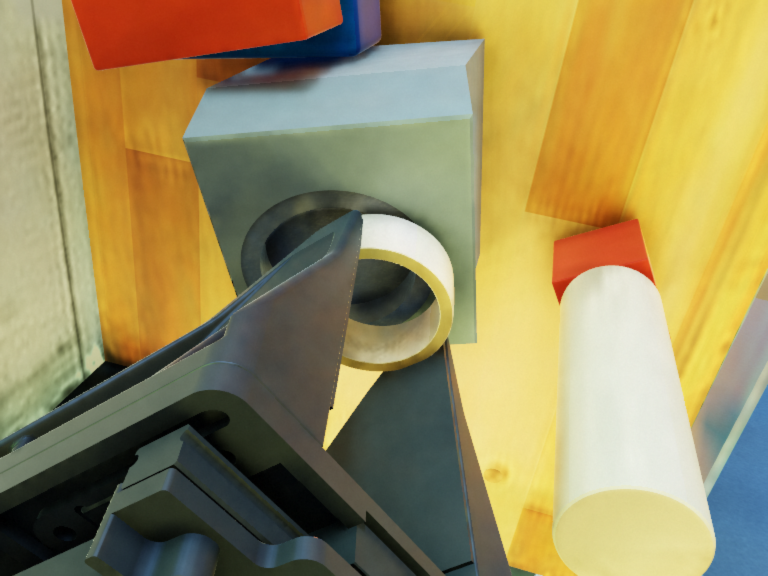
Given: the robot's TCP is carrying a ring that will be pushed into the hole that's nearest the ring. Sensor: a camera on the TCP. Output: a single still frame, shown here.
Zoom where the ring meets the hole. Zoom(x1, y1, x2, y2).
zoom(150, 40, 560, 450)
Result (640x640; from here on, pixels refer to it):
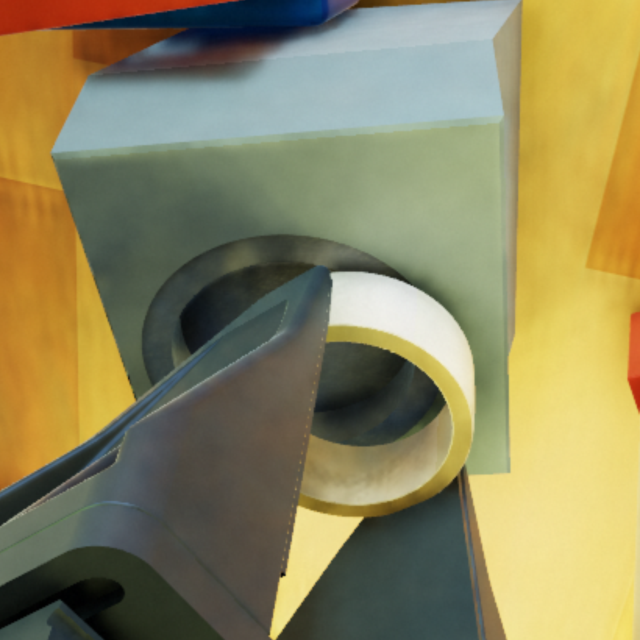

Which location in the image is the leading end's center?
(356, 371)

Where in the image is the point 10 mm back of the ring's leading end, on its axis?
(350, 408)

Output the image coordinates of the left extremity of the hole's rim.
(171, 351)

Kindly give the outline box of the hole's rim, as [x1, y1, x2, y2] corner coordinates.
[171, 262, 414, 446]

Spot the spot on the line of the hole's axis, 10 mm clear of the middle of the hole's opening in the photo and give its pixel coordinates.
(288, 401)

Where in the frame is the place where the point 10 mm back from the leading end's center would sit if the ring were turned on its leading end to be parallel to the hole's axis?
(354, 412)

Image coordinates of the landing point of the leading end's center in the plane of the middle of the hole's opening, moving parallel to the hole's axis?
(356, 360)

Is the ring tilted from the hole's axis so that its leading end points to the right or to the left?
Right

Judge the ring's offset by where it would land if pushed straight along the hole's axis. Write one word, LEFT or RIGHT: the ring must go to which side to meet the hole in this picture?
LEFT

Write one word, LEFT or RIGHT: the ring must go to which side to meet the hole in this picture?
LEFT

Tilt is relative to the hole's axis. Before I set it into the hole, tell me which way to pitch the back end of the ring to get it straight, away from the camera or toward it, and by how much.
Away from the camera by 4.5°

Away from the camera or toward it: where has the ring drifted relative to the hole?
Toward it
